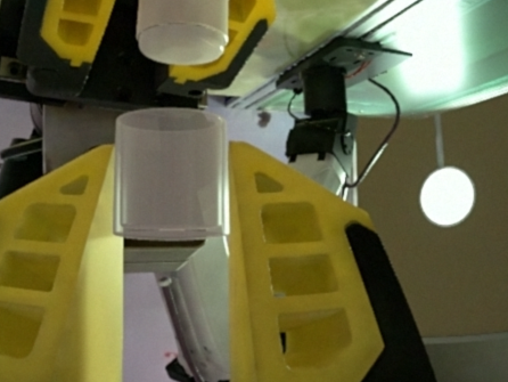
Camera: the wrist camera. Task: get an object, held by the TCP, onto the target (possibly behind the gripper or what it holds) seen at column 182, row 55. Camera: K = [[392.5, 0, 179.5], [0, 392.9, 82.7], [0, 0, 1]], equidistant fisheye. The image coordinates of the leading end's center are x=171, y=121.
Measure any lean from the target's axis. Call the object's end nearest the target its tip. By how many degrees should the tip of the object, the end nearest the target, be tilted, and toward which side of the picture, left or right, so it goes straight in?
2° to the right

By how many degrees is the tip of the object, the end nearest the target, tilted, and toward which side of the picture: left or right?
2° to the left
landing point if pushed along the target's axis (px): x=173, y=55
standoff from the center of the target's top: 16 mm
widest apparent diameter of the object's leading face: 109 px
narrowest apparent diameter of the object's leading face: 24 px
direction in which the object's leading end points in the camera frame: [0.00, -0.95, 0.31]
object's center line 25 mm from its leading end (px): x=171, y=230

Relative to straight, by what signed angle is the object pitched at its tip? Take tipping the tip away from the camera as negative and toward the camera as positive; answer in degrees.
-2°

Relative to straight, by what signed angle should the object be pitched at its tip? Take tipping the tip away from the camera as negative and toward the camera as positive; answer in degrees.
+2°

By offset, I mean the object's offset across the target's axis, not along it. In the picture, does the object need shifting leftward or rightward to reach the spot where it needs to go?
It needs shifting rightward.
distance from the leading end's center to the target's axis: 2 mm
